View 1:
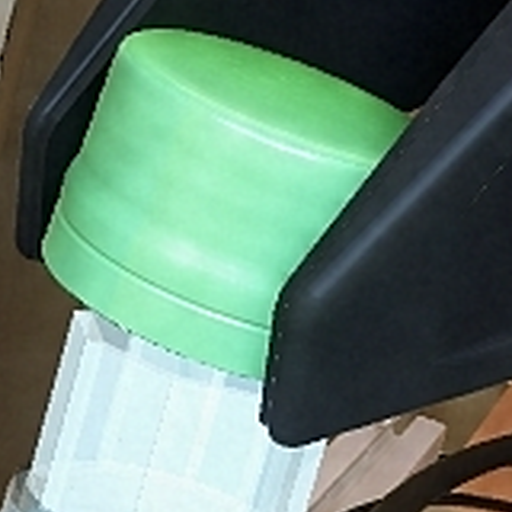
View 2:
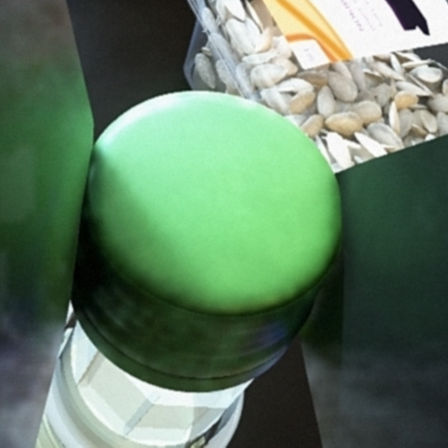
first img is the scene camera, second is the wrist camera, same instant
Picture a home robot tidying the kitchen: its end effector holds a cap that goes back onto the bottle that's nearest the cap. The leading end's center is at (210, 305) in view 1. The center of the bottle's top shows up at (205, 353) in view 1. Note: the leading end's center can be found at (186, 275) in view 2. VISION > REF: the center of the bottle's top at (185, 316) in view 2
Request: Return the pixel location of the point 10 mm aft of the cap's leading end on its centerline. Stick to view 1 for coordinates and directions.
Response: (258, 179)

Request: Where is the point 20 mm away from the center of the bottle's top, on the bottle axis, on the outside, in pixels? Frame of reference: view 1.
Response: (280, 93)

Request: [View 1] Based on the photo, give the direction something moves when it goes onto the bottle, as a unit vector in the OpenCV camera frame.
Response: [-0.28, 0.94, 0.18]

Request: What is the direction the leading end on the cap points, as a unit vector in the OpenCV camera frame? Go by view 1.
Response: [-0.35, 0.89, 0.28]

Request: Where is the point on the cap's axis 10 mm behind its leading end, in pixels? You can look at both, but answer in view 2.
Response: (203, 227)

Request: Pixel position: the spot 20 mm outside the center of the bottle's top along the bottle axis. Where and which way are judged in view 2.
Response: (249, 232)

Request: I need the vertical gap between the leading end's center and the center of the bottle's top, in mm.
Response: 4.2

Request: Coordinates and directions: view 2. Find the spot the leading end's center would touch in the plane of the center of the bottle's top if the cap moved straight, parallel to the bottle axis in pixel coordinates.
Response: (175, 291)

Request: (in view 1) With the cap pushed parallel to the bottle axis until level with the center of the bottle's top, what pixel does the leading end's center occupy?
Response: (194, 360)

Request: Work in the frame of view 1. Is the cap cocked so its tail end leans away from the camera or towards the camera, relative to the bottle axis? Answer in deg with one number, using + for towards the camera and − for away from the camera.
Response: 6

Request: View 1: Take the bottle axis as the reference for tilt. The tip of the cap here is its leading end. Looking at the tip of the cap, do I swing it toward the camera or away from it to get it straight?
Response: Toward

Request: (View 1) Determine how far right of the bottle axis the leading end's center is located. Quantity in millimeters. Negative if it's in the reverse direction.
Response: -0.7

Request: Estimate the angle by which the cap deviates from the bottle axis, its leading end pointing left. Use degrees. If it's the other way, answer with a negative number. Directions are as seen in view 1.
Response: 5

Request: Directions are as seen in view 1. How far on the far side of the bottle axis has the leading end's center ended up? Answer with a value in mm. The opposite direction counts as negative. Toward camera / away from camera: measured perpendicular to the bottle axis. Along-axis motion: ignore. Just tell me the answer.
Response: -3.0

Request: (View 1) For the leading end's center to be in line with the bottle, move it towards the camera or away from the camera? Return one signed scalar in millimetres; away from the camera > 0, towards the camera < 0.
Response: 3.0

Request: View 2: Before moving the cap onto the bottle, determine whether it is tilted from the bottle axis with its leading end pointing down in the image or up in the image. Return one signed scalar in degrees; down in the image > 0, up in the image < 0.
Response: 2

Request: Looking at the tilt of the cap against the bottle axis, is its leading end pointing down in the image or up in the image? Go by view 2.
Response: Down
